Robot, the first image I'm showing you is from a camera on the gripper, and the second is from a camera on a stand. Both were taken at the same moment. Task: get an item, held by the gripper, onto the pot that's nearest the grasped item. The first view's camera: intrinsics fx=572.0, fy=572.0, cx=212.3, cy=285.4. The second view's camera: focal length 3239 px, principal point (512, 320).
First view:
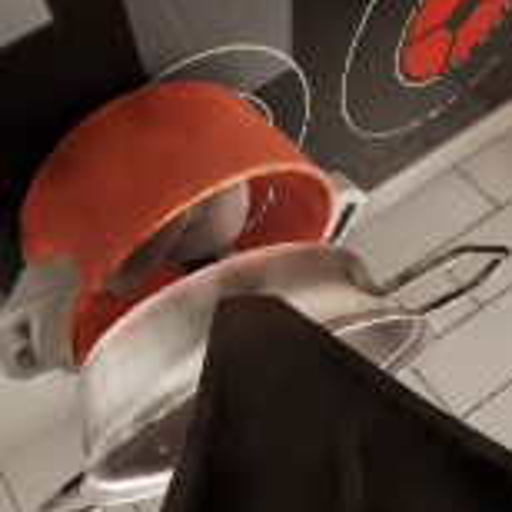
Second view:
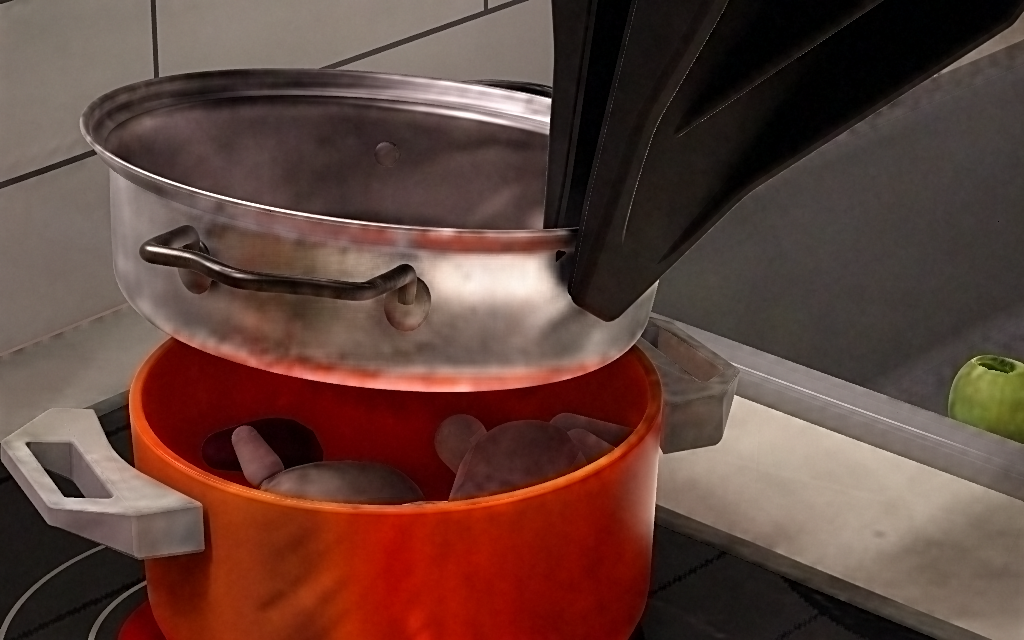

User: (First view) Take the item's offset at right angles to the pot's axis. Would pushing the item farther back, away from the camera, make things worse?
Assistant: Yes
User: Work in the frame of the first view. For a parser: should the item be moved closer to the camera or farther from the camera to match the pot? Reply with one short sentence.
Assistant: It should be moved closer to the camera.
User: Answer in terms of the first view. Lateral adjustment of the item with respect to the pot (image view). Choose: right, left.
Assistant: Right
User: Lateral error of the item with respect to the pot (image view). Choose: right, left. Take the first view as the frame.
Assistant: Left
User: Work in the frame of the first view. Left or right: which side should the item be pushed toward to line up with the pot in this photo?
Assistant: right
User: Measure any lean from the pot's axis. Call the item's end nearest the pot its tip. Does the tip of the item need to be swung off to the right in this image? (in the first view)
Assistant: No.
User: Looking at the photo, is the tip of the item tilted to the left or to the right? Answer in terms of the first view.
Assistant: To the right.
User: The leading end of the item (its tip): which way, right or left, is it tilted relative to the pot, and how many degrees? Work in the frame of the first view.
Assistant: Right, 10°
